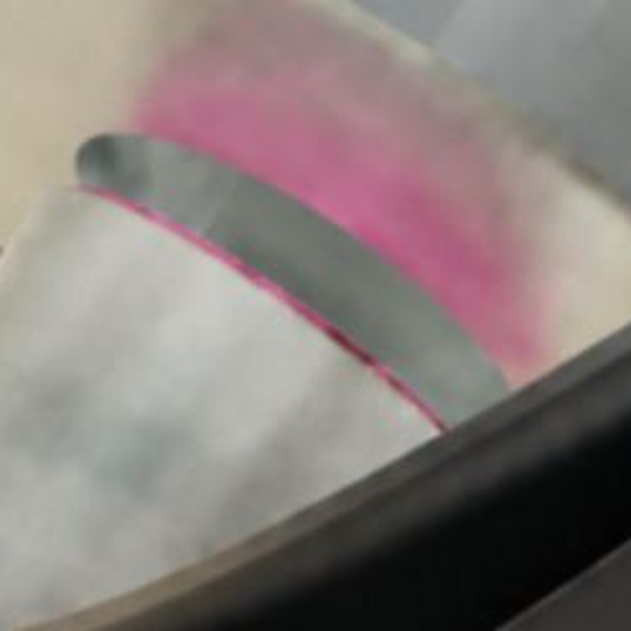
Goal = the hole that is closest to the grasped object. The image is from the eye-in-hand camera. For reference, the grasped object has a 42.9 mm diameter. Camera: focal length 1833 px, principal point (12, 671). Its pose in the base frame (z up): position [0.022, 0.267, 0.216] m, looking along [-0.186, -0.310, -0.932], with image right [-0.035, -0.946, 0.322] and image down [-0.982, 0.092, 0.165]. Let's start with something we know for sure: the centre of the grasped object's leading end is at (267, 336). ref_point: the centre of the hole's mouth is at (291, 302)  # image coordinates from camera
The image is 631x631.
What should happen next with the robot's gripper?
Swing the grasped object's back end 6° to the near side, pivoting on its leading end. Move the grasped object 3.7 mm to the far side. Then push it straight in.

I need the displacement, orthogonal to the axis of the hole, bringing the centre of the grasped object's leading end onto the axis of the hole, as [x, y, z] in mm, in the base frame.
[-0.9, -1.1, -3.4]

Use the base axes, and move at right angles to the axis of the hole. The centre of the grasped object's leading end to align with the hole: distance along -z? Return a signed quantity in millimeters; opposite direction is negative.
+3.4

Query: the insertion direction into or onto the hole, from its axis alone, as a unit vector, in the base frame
[0.79, -0.62, 0.00]

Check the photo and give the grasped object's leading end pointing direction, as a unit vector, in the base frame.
[0.79, -0.60, 0.11]

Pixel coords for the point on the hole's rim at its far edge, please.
(253, 358)

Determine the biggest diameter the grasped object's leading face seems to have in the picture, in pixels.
530 px

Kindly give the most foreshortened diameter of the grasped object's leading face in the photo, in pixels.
90 px

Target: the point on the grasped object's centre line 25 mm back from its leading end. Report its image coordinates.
(90, 586)

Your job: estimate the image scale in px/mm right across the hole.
11.9

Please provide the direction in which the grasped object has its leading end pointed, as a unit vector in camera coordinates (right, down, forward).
[0.58, -0.81, -0.06]

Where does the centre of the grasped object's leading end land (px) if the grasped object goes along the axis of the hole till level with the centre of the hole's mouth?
(298, 290)
